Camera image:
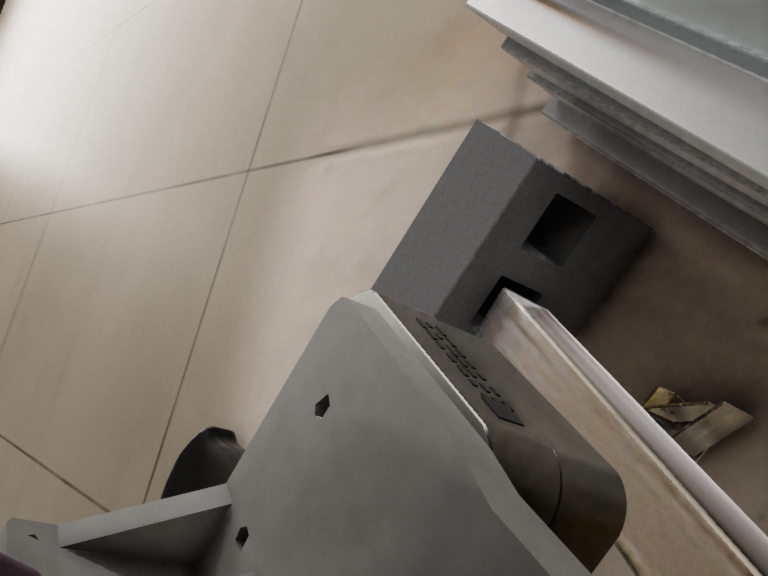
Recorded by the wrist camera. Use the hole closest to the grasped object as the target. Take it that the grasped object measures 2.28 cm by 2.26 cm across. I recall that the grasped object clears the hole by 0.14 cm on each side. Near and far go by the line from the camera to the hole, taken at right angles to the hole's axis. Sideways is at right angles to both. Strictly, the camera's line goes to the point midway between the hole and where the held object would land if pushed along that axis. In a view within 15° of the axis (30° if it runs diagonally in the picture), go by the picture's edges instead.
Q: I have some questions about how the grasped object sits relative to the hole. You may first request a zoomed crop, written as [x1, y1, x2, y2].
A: [360, 250, 650, 540]
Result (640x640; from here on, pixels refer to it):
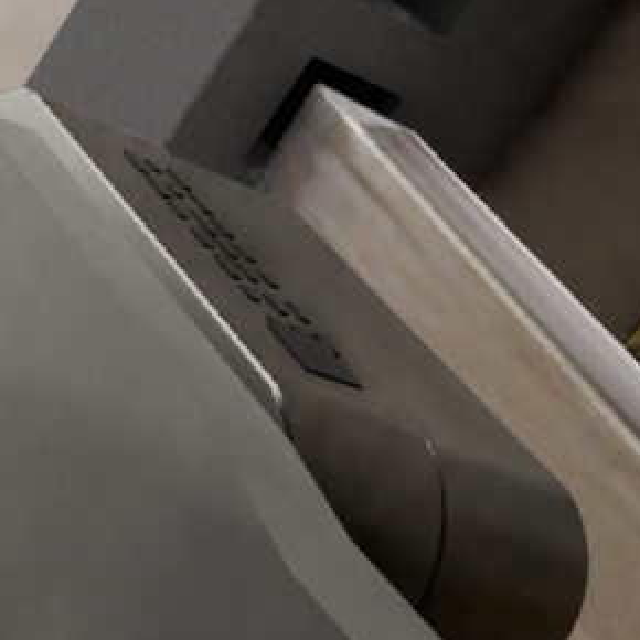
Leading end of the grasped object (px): (335, 161)
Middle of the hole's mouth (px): (320, 134)
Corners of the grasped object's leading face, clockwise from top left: (317, 81), (418, 134), (352, 238), (251, 187)
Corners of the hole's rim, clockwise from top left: (312, 55), (404, 98), (328, 207), (235, 171)
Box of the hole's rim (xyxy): [235, 55, 404, 207]
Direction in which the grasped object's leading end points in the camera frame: [-0.14, -0.32, 0.94]
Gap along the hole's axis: 8 mm
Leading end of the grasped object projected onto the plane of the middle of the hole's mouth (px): (314, 140)
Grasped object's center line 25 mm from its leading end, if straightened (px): (411, 237)
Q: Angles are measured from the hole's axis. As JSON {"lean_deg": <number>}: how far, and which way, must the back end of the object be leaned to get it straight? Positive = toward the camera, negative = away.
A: {"lean_deg": -19}
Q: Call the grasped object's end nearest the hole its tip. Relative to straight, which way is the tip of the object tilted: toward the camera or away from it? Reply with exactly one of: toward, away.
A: away
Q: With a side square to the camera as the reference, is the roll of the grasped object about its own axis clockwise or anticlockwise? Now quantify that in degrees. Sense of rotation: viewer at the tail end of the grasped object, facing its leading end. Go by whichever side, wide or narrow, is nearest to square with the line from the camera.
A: 21° anticlockwise
